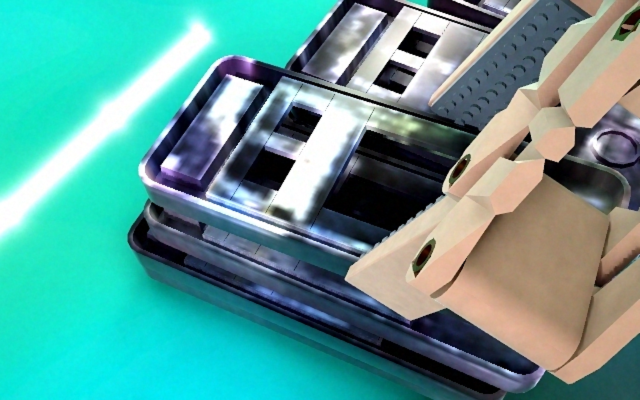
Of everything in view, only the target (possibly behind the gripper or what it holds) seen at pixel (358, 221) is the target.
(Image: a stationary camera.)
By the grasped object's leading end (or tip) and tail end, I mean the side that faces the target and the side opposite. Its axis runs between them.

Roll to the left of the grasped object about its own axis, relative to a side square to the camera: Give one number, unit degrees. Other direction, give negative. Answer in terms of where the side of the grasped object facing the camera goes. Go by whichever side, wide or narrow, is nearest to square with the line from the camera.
18
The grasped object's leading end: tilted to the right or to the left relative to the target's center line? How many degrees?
0°
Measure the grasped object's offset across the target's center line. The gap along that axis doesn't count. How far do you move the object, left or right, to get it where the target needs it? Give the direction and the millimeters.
5 mm left
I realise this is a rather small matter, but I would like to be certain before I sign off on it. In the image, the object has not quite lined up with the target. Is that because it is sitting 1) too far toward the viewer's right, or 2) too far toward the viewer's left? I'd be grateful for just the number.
1
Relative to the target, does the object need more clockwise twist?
Yes.
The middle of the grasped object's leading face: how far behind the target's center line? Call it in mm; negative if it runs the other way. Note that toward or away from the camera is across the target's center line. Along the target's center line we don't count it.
0
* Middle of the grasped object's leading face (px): [377, 200]
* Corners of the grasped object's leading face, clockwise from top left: [228, 76], [619, 199], [579, 368], [139, 201]
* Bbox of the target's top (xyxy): [131, 95, 592, 391]
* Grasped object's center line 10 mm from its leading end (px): [378, 180]
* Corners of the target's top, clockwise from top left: [223, 95], [592, 225], [542, 391], [131, 217]
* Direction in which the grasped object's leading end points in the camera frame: [0.03, 0.57, 0.82]
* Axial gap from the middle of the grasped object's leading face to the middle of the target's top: 12 mm
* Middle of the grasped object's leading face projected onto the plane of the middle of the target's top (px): [375, 222]
